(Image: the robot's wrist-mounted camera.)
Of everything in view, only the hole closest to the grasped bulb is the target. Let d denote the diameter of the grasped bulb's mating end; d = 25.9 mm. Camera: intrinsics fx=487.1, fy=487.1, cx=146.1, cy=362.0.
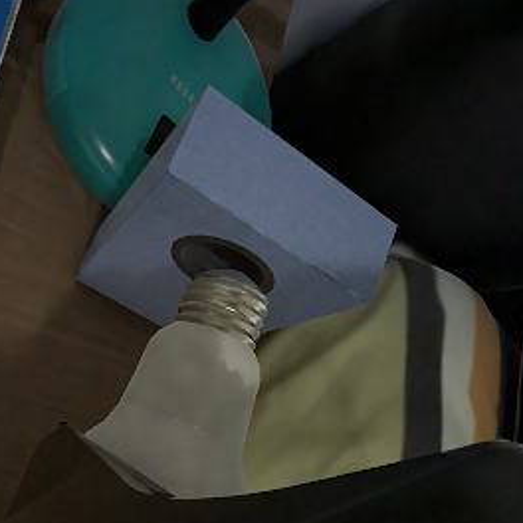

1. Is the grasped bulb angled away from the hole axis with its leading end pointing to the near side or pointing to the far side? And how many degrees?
6° to the near side
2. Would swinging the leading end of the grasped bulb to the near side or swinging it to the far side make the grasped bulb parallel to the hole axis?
far side
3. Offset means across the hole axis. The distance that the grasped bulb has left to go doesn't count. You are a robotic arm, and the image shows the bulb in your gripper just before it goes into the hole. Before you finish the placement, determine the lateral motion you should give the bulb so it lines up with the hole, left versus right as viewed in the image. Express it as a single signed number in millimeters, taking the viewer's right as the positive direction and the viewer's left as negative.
-5 mm
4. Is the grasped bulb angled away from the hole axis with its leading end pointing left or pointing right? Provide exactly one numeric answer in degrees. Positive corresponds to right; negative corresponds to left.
-2
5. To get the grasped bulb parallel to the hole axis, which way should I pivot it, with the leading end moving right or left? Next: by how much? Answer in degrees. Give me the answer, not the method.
2° right
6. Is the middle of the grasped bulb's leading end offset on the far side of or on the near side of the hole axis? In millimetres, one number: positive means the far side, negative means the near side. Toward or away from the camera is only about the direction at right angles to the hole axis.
-18
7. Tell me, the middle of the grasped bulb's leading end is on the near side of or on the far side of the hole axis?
near side
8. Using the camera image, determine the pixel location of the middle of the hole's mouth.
(221, 268)
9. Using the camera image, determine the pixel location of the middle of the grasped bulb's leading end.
(235, 275)
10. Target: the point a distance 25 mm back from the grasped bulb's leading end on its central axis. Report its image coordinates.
(208, 349)
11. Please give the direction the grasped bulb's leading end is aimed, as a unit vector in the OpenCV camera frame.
[0.36, -0.92, 0.14]
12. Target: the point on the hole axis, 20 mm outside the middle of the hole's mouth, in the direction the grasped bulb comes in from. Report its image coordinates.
(200, 318)
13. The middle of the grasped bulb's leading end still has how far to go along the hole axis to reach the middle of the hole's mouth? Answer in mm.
10 mm
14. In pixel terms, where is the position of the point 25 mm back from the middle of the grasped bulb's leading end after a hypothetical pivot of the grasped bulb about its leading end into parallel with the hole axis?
(206, 346)
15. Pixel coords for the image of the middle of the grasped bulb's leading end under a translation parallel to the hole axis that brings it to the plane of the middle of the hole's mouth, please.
(246, 249)
